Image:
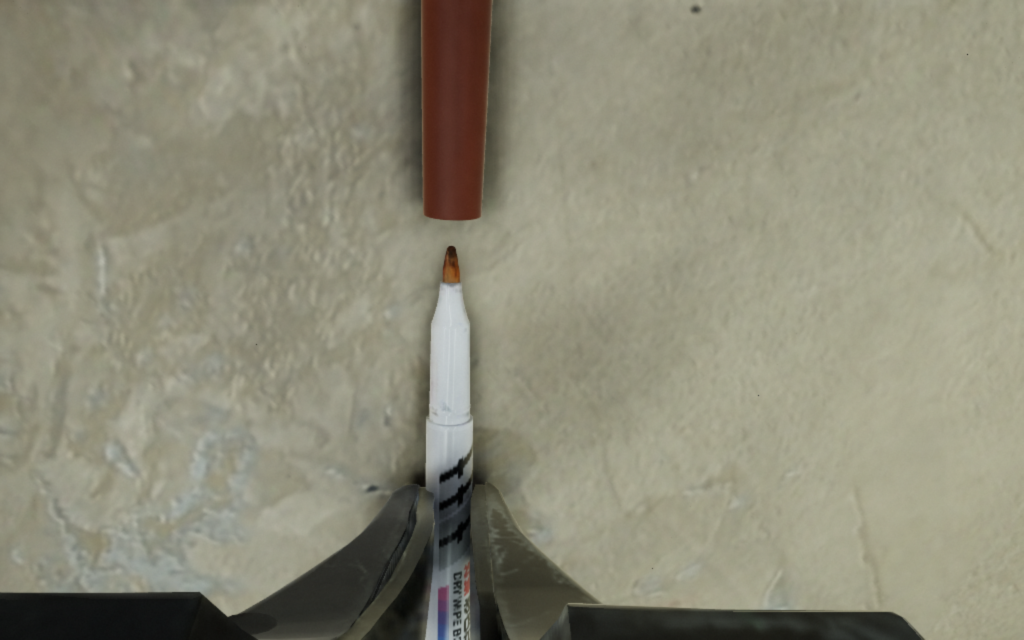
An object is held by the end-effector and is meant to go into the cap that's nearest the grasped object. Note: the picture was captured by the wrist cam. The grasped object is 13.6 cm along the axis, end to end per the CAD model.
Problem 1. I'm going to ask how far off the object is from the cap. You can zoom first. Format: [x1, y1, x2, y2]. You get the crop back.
[320, 130, 560, 370]
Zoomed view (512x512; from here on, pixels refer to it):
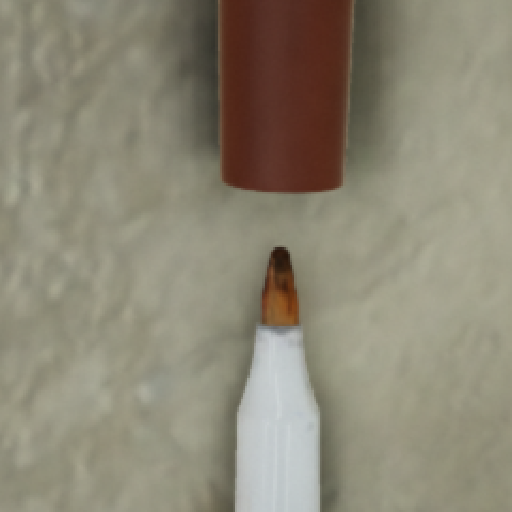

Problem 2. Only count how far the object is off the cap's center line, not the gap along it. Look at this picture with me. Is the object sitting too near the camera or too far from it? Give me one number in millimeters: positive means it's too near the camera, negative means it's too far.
-7 mm

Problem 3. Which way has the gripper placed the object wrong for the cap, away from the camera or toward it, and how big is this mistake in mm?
Away from the camera, 7 mm.

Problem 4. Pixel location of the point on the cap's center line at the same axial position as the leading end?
[280, 265]

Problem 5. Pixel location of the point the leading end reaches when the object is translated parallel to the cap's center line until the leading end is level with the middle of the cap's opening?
[281, 167]

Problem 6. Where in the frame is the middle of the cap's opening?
[282, 181]

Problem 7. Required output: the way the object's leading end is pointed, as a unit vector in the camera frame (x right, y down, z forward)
[0.03, -0.97, -0.22]

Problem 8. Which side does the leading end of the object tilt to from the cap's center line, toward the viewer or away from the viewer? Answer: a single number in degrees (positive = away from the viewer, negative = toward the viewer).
6

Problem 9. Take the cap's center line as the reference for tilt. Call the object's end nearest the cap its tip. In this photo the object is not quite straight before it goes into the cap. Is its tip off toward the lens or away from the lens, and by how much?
Away from the lens, 6°

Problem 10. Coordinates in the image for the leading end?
[280, 247]
